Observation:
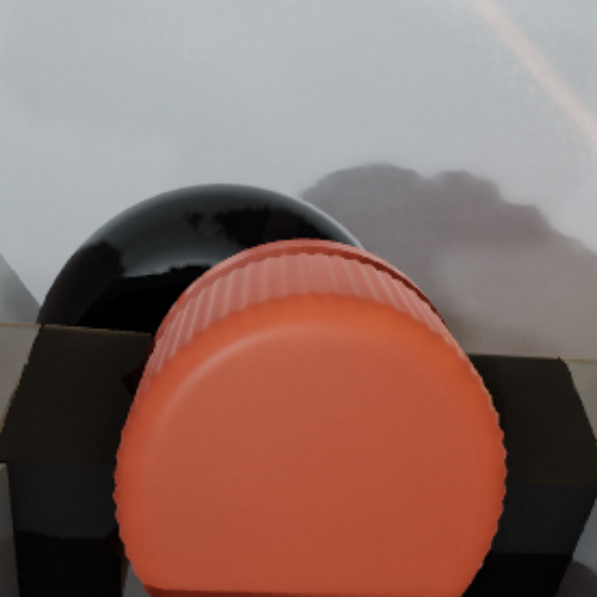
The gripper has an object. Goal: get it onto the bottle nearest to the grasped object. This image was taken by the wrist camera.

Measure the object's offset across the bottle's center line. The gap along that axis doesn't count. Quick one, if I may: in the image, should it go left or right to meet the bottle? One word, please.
left
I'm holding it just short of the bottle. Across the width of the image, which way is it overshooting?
To the right.
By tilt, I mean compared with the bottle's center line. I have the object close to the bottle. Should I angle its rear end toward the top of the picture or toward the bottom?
Top
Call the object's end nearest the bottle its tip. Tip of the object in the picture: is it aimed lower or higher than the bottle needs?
higher
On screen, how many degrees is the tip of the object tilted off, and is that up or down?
15°, up
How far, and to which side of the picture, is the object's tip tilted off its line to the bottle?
3° to the left
